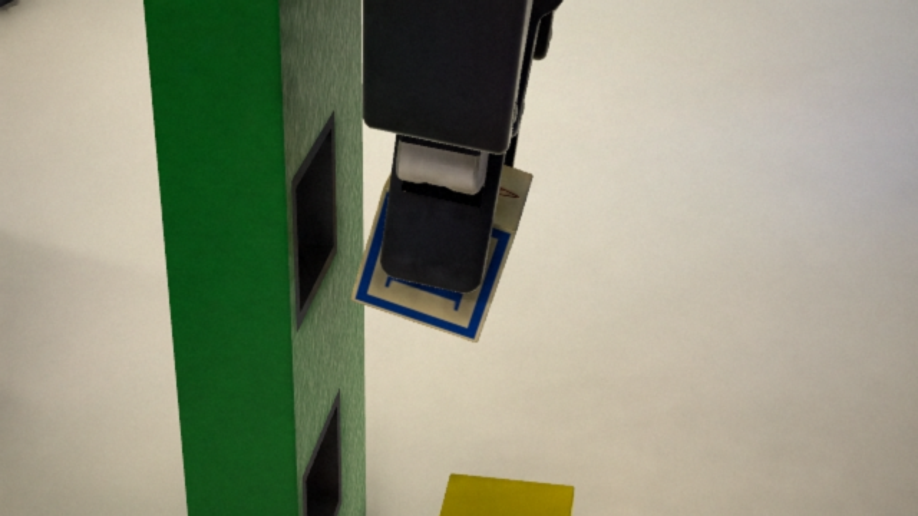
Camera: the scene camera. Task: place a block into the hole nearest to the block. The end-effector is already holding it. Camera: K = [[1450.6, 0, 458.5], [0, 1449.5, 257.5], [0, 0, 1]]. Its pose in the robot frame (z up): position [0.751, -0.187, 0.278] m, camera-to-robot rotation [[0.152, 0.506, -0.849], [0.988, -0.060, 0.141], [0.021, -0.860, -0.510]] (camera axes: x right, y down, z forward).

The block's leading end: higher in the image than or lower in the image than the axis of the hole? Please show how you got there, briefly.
Leading end at (380, 214), hole at (316, 219)
Gap along the axis ≈ 13.4 mm
Pushed straight in, it lands at (322, 209)
Its miss has a component of 10.4 px toward the top of the picture
Scale that way ≈ 4.51 px/mm
Offset = 10.4 / 4.51 = 2.3 mm
So: higher
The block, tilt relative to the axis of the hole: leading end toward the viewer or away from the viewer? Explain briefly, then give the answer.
If it were straight, the block would be seen about 79° from end-on
It's seen about 86° from end-on
Its back end leans 86 - 79 = 7° away from the viewer, so its leading end points toward the viewer
So: toward
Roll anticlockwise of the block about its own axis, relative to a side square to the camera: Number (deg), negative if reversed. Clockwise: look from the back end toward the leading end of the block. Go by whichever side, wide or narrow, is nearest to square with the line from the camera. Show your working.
Across its leading end, its midline runs from (364, 269) to (397, 157)
Square to the camera, that would run from (359, 277) to (402, 152)
So it's rolled about 28° anticlockwise
So: 28
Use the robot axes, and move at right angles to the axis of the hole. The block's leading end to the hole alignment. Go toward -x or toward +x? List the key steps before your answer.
Move toward the bottom of the picture ≈ 2.3 mm, along [0.47, -0.15, -0.87]
Move away from the viewer ≈ -5.2 mm, along [-0.83, 0.27, -0.50]
x: 2.3 × 0.47 + -5.2 × -0.83 = 5.4 mm
So: +x
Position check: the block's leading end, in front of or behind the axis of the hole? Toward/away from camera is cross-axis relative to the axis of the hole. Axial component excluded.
behind
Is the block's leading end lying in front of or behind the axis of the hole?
behind
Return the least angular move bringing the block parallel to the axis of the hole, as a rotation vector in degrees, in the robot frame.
[14, -5, 1]
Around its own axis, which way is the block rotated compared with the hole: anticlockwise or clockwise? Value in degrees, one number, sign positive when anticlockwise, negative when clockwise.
-2
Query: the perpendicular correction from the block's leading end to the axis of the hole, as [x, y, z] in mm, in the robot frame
[5.3, -1.7, 0.6]
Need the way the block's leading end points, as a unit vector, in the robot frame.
[-0.32, -0.91, 0.25]
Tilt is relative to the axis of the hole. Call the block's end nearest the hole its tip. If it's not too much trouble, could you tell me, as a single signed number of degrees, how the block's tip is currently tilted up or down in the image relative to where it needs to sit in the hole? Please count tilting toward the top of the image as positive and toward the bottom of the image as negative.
+13°
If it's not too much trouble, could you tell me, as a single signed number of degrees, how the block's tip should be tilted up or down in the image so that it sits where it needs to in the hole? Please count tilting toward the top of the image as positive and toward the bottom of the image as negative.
-13°
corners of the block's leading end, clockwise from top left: (411, 131), (378, 240), (349, 301), (383, 185)
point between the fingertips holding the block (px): (448, 245)
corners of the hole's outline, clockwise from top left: (331, 127), (333, 246), (300, 313), (295, 188)
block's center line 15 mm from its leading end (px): (444, 236)
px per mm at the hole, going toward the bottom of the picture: 4.5
